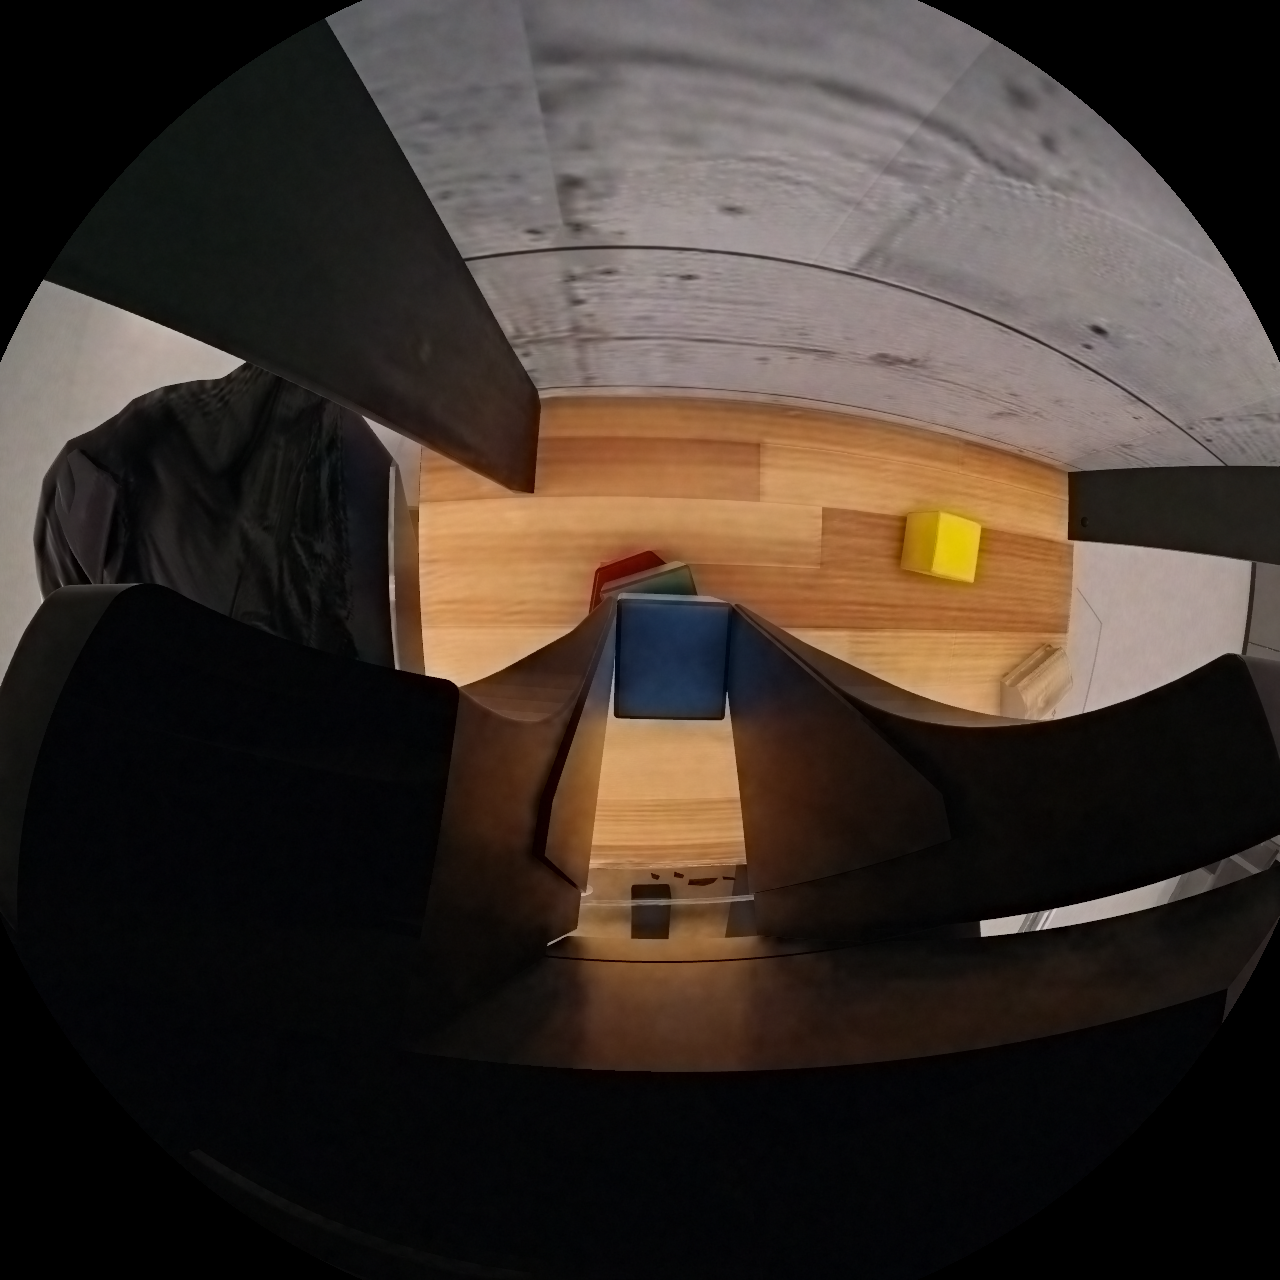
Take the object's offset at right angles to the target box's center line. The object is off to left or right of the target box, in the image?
Right
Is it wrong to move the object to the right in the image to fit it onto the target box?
Yes
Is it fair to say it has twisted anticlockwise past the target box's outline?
No
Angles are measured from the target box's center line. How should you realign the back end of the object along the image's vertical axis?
Tilt it down
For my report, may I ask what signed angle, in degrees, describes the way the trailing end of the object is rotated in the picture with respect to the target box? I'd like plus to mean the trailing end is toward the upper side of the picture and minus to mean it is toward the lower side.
+3.1°
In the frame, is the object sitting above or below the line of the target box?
Below
